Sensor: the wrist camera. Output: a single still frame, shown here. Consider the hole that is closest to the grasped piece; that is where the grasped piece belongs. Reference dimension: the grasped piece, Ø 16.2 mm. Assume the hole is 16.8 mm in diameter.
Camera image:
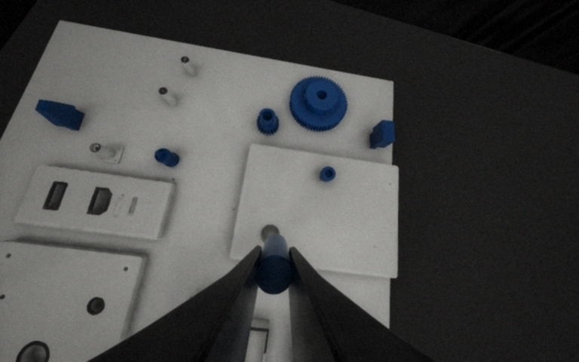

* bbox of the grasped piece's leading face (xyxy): [264, 233, 286, 257]
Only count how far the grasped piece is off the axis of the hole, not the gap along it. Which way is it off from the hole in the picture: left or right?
Right
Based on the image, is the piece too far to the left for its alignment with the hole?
No
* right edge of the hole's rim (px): [279, 234]
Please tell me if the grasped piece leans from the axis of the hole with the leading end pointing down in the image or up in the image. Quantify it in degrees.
4 deg up
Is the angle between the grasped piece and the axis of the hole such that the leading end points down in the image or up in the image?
up
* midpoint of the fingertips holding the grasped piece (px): [274, 251]
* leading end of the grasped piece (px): [275, 245]
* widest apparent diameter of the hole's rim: 20 px
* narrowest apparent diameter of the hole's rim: 19 px
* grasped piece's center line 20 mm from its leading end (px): [275, 253]
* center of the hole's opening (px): [269, 234]
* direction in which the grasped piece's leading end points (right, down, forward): [-0.07, 0.12, 0.99]
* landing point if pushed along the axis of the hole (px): [275, 239]
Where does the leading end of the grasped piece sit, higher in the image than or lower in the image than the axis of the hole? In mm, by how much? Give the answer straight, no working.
4.5 mm lower
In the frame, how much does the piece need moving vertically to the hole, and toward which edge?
4.5 mm, toward the top edge
